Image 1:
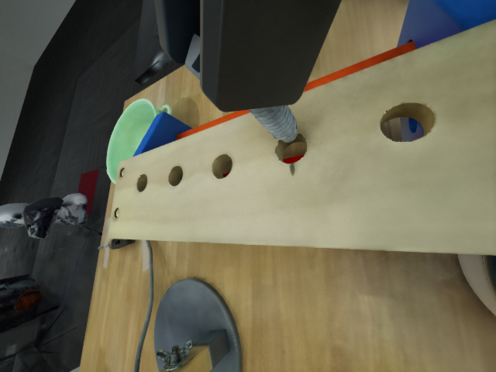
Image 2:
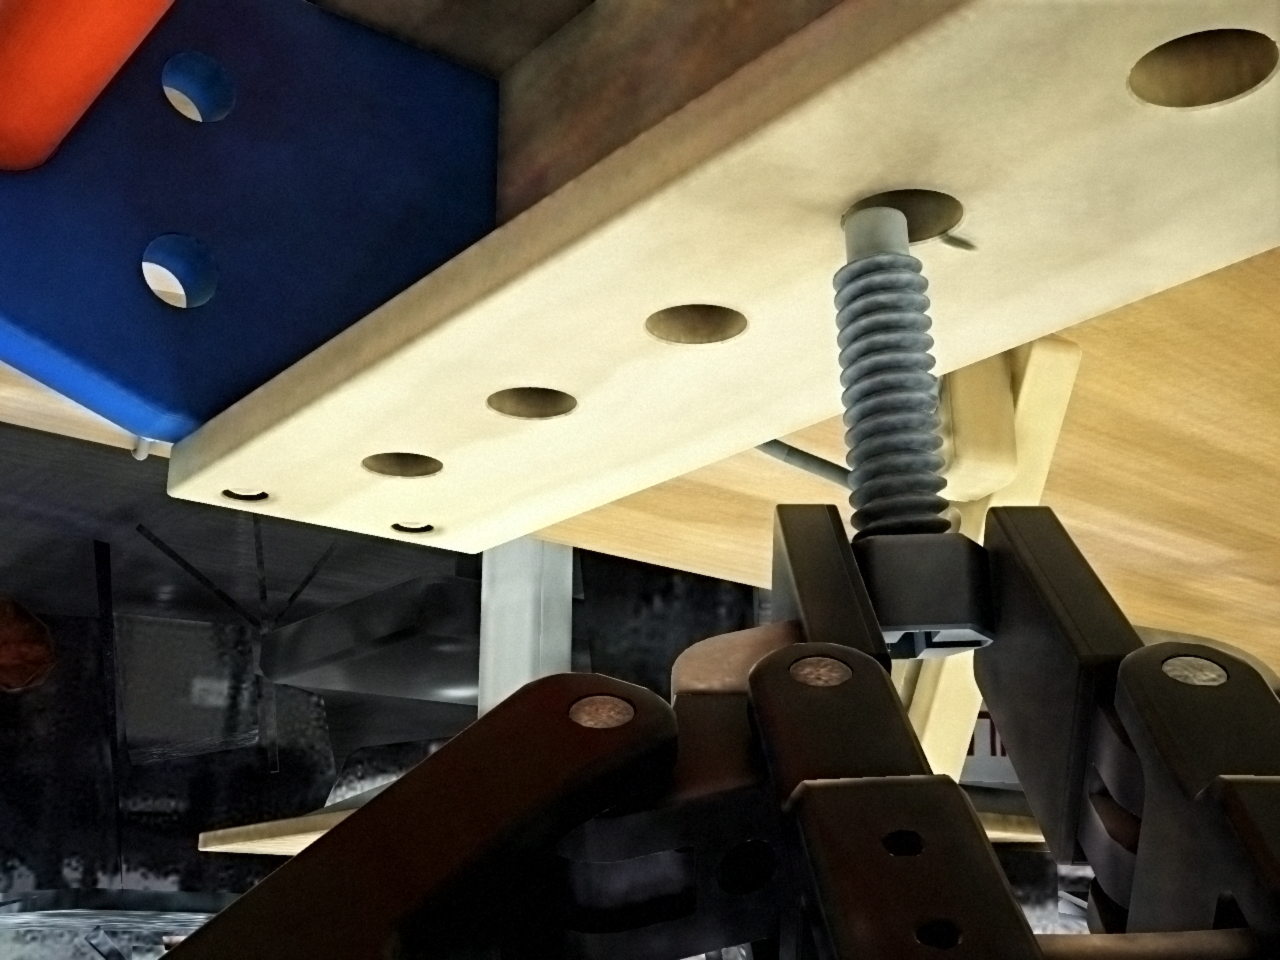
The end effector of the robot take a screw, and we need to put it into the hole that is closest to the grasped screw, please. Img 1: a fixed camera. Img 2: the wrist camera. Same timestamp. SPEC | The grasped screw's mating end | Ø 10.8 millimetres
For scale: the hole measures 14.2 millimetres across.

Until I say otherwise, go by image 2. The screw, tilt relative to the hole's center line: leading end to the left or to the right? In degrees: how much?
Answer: Left, 1 deg

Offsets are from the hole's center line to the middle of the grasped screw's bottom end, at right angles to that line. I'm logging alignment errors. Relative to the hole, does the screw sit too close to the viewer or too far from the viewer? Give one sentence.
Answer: It sits too close to the viewer.

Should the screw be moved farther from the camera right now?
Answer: Yes

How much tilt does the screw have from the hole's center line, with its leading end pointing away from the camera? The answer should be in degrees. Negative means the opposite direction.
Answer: -1

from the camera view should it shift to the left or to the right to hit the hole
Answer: to the right
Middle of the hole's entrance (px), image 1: (290, 148)
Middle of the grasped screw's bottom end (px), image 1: (289, 135)
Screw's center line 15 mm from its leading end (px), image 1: (278, 119)
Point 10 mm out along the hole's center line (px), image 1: (283, 139)
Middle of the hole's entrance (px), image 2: (902, 219)
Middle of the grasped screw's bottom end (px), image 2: (874, 218)
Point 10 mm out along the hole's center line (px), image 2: (907, 294)
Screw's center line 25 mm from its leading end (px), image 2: (891, 417)
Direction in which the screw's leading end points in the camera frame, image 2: [-0.03, -0.95, 0.30]
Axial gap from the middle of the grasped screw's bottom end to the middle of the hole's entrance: 1.9 mm
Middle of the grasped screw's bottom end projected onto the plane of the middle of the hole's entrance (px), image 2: (874, 204)
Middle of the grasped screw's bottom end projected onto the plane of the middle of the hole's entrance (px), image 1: (290, 137)
